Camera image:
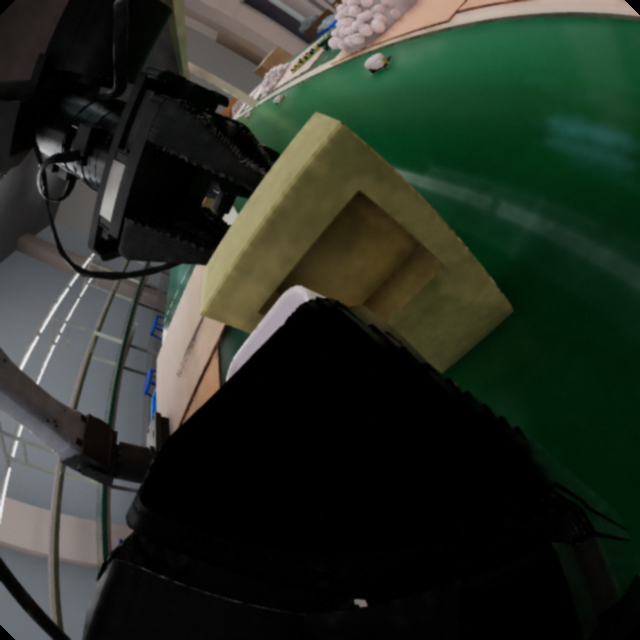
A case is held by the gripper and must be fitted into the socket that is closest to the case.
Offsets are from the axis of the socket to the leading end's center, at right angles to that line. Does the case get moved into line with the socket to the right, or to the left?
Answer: right
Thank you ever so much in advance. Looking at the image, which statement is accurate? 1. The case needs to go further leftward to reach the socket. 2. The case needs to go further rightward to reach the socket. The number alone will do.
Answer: 2
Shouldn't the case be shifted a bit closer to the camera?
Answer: Yes
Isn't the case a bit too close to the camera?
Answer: No
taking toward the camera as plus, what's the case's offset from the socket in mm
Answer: -13.3 mm
